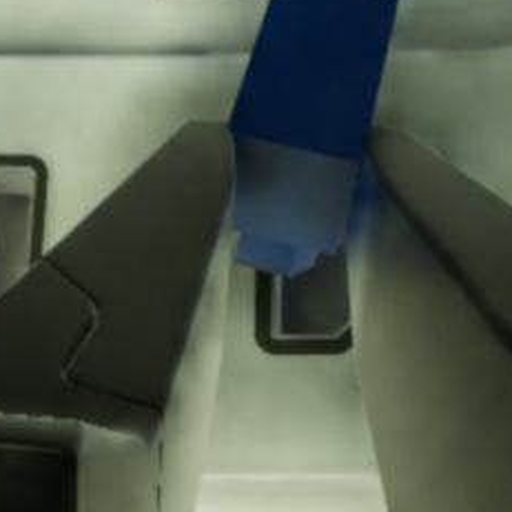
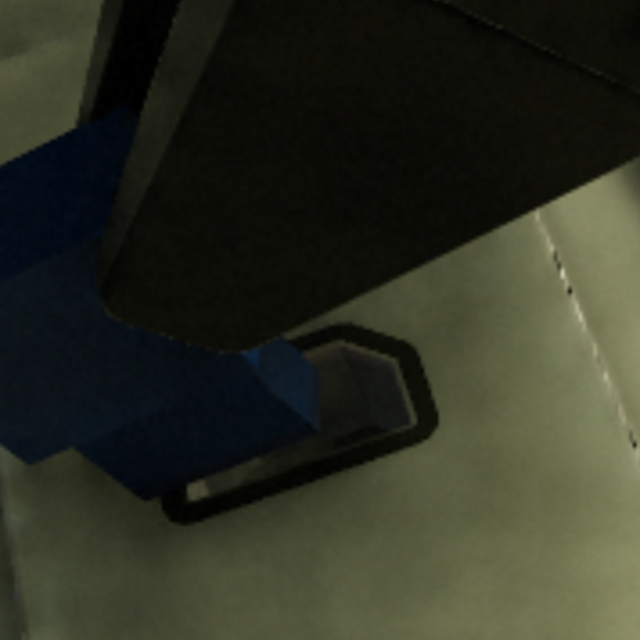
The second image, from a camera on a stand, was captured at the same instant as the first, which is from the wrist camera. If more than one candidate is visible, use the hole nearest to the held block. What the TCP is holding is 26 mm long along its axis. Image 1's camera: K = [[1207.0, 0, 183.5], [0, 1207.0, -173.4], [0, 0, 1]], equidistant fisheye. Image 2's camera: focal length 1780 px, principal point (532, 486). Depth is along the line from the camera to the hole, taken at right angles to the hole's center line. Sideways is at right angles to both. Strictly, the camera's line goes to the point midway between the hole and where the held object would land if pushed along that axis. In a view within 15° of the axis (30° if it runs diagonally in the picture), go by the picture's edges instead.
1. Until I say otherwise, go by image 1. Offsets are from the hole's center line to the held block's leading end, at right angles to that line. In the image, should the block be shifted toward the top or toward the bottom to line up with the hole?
Toward the bottom
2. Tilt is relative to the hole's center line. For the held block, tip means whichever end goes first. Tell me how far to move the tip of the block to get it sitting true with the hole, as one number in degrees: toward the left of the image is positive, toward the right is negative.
-8°
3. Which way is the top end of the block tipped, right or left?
It's tipped right.
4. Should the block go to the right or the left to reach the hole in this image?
The right
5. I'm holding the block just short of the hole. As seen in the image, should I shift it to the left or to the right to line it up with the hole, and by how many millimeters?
To the right, 3 mm
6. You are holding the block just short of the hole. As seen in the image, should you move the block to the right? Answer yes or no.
Yes
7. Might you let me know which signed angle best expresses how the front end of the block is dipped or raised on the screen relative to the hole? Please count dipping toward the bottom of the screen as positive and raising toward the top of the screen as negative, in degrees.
+18°
